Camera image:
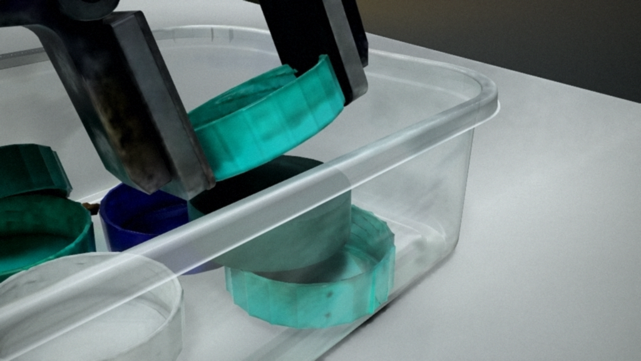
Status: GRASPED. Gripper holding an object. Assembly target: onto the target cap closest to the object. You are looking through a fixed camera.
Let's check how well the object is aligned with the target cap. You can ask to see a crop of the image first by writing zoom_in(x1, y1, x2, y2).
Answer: zoom_in(60, 0, 420, 360)
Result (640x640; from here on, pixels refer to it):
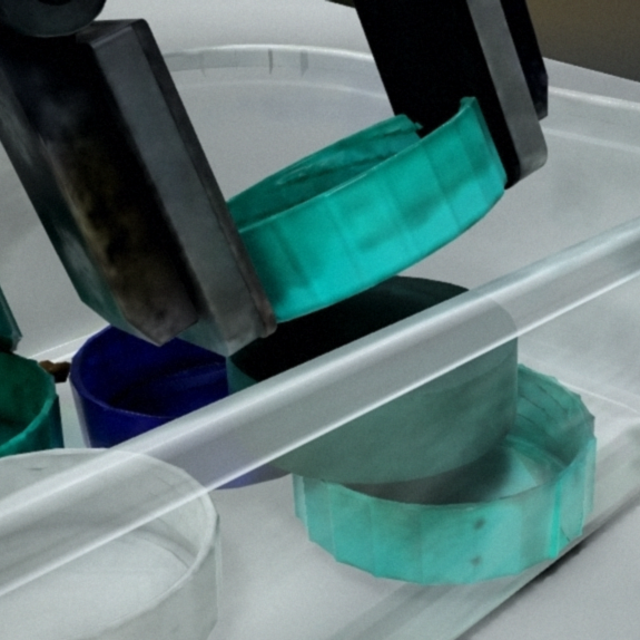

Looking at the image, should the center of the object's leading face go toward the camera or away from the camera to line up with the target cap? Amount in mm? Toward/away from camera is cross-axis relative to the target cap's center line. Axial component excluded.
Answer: 0.1 mm away

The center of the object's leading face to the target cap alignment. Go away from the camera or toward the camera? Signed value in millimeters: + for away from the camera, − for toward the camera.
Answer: 0.1

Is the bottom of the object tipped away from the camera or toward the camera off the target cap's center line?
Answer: toward

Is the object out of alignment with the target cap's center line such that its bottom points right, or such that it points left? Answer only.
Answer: right

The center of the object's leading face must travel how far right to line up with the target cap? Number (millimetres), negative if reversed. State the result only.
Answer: 0.4

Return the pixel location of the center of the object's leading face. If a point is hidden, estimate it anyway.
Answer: [366, 253]

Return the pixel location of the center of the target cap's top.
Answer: [372, 330]

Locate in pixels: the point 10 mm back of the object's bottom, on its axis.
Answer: [330, 182]

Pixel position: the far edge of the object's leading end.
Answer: [374, 219]

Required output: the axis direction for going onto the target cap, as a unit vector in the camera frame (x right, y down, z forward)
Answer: [0.00, 0.91, 0.41]

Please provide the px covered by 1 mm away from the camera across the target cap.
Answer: 3.3

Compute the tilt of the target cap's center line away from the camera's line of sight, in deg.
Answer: 65

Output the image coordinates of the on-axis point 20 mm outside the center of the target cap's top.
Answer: [367, 182]

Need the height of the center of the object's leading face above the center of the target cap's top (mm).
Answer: 10.7

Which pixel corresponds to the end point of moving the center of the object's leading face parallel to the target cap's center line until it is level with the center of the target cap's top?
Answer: [369, 331]

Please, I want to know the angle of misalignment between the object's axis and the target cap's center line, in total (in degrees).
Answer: 26
